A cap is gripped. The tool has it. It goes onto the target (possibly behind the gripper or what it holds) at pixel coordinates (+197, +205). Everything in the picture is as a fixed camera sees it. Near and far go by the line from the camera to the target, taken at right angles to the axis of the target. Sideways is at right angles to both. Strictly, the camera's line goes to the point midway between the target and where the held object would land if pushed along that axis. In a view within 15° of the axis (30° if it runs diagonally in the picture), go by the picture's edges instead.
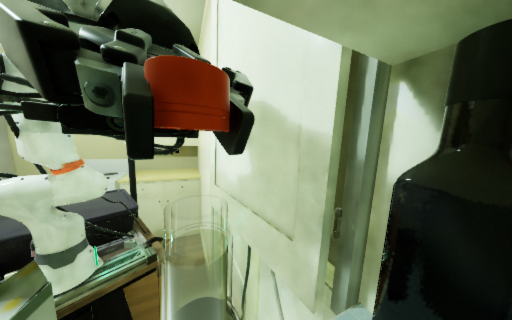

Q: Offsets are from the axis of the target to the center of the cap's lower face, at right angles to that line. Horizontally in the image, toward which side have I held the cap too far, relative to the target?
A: The left.
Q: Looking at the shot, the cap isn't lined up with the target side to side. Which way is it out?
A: Left
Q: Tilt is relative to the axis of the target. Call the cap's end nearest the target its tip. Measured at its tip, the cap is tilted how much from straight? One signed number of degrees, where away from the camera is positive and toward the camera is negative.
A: +2°
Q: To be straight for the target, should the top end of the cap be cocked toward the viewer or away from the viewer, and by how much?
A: Away from the viewer, 2°
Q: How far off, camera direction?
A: 3.6 mm too far from the camera.
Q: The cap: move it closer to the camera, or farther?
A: Closer
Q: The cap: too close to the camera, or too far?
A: Too far
